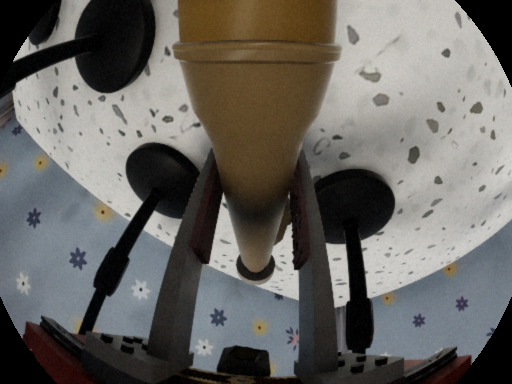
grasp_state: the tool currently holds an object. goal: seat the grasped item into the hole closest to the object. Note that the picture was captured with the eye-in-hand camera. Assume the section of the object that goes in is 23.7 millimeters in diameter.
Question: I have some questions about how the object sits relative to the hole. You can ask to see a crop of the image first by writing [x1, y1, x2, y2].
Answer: [220, 190, 320, 290]
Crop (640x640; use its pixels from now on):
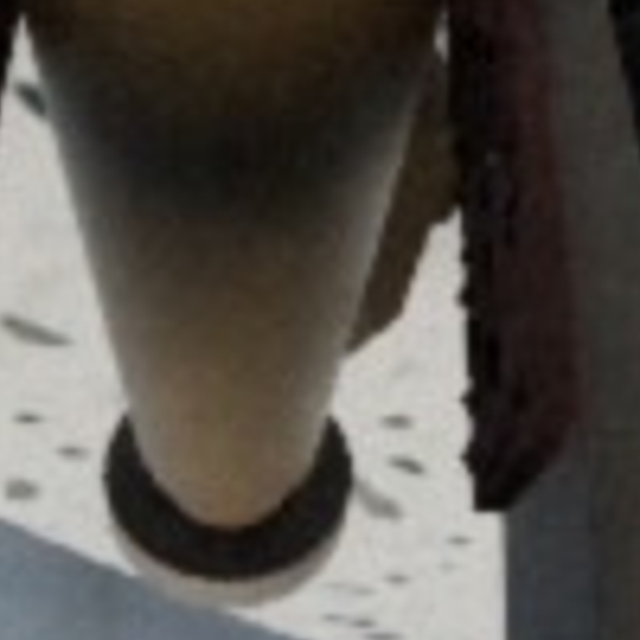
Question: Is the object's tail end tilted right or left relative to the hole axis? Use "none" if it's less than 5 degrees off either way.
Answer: none
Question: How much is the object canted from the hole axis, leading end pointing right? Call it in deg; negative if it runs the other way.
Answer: 0
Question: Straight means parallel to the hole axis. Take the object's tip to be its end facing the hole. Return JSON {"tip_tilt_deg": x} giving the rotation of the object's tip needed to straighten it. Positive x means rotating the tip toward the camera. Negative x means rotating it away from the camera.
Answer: {"tip_tilt_deg": 8}
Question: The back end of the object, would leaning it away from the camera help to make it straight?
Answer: Yes
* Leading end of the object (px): (227, 468)
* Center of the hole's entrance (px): (228, 468)
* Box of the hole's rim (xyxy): [157, 408, 298, 532]
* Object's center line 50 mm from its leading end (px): (230, 361)
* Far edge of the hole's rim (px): (229, 408)
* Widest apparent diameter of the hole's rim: 141 px
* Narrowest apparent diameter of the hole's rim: 123 px
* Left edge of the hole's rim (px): (157, 466)
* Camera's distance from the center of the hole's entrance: 22.0 cm
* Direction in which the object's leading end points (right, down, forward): [-0.01, 0.63, 0.78]
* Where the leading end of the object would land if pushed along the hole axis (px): (227, 472)
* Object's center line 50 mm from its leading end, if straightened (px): (231, 315)
